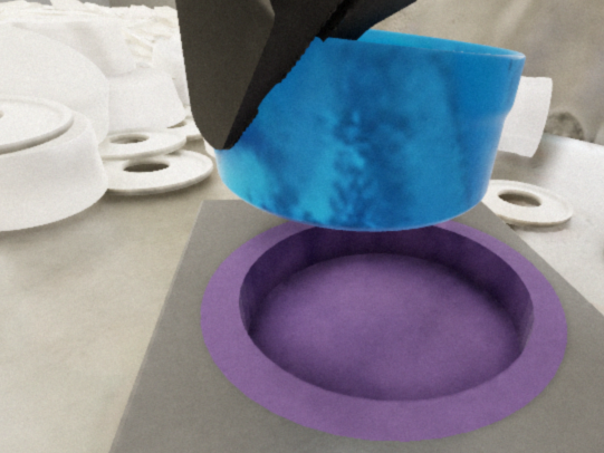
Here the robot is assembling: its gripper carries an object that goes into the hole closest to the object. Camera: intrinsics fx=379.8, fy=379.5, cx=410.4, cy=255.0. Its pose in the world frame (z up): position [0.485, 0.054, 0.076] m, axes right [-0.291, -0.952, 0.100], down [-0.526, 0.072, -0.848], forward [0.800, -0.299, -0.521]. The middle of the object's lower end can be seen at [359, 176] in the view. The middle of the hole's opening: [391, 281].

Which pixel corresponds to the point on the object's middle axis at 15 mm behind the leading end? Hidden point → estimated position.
[362, 106]
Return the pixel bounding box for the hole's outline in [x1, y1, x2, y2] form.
[238, 218, 533, 401]
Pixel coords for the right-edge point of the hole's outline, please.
[527, 288]
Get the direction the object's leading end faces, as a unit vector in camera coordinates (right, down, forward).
[-0.11, 0.85, 0.52]
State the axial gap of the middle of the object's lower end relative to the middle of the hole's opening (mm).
18
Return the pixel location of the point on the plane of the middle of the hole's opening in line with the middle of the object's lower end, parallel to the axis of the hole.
[357, 243]
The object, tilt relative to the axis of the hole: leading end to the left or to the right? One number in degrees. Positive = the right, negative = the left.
-1
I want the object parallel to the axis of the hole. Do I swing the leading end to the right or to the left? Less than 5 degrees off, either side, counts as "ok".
ok
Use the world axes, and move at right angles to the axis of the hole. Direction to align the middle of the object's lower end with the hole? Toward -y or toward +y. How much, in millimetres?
4 mm -y
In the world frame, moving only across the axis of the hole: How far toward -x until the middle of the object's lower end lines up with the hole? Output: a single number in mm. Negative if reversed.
17
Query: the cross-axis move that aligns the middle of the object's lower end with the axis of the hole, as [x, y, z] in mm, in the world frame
[-17.0, -4.4, 0.0]
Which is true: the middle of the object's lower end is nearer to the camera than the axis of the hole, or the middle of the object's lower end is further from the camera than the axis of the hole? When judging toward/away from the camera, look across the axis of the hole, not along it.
further
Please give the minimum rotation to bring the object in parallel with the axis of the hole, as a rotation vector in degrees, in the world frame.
[0, 0, 0]
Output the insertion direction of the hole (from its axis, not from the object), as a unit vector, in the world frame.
[0.00, 0.00, -1.00]
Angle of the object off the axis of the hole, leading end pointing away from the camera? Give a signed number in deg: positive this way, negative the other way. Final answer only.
0
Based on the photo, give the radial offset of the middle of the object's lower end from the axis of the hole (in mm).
18
